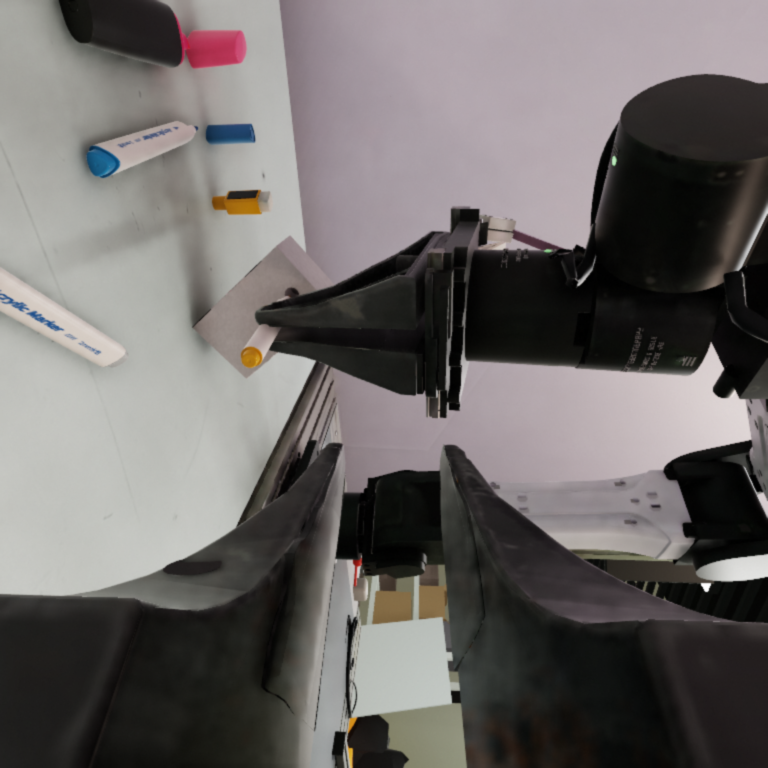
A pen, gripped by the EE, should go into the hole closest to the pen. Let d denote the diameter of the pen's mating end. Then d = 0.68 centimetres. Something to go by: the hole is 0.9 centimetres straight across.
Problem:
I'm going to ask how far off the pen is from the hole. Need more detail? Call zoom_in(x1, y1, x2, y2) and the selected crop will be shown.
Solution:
zoom_in(230, 240, 330, 340)
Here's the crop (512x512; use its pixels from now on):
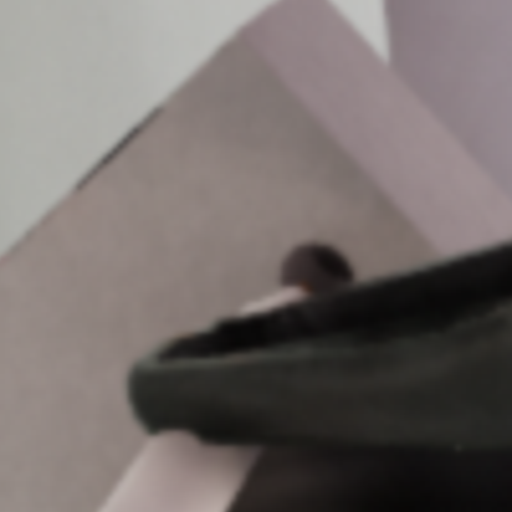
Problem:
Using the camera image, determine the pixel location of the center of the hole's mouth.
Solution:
(317, 280)
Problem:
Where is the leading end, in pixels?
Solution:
(303, 291)
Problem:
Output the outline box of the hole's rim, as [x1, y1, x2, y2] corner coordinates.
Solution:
[279, 243, 355, 317]
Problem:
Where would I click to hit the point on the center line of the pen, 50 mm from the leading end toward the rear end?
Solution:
(202, 450)
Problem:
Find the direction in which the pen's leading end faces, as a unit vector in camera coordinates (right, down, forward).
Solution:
[0.02, -0.46, 0.89]
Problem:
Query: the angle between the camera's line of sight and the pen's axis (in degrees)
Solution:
21 degrees
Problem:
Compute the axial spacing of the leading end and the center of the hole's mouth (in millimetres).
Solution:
10.2 mm
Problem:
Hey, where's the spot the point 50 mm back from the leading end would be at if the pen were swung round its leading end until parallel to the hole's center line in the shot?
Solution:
(173, 450)
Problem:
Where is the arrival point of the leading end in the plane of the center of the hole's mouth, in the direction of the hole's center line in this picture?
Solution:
(325, 264)
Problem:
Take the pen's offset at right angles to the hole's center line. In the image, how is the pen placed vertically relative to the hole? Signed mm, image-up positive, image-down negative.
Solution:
+2.0 mm
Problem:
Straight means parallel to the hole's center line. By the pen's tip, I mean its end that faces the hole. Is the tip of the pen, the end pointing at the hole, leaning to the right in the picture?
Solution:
No
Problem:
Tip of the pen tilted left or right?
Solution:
Left
